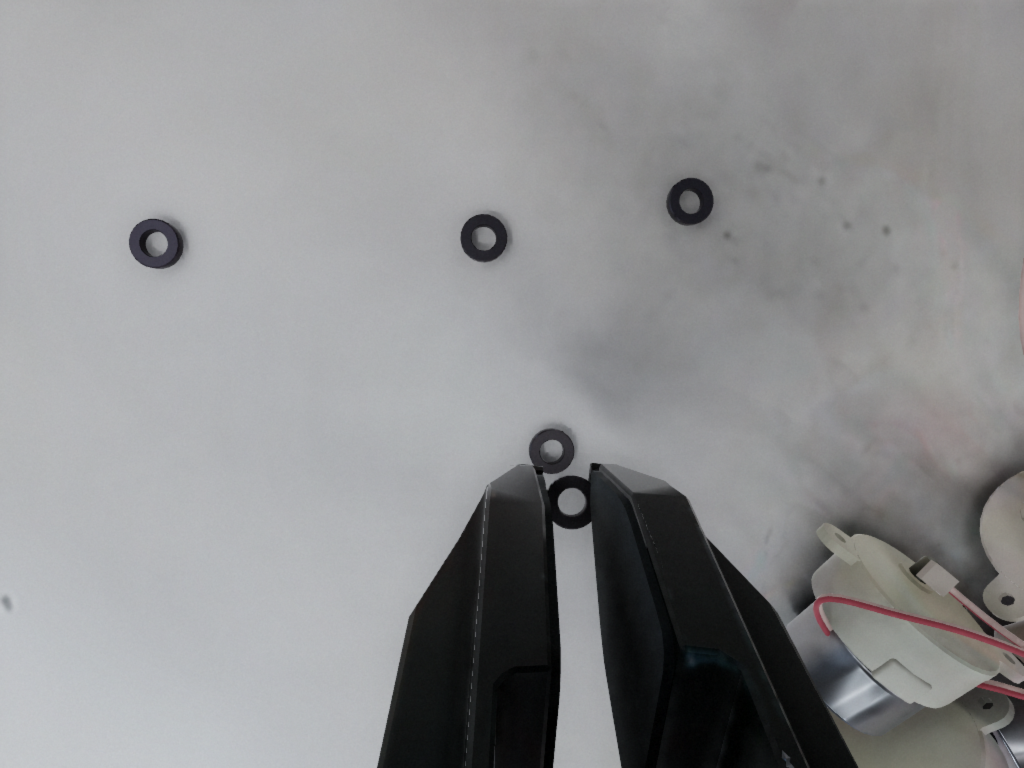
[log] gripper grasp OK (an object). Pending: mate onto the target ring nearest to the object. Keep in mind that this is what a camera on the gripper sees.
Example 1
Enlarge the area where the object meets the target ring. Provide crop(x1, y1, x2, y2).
crop(490, 410, 660, 580)
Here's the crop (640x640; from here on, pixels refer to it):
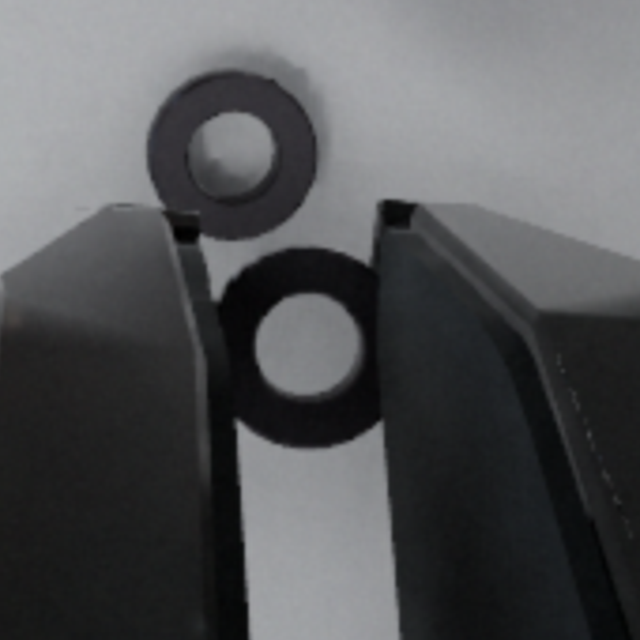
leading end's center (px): x=305, y=342
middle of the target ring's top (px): x=234, y=157
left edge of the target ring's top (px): x=148, y=158
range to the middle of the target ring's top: 12.6 cm
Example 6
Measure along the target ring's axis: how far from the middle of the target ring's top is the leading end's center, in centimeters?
Can't tell exactly from nearly end-on: about 1.4 to 2.8 cm. A look from the side would help.
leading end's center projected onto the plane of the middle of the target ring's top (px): x=251, y=257
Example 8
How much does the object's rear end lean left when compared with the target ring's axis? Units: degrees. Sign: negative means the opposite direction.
+5
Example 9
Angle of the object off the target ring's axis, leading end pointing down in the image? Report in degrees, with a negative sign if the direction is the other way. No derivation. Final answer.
+7
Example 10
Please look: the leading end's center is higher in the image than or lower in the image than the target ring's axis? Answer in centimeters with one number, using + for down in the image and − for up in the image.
+0.6
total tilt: 9°
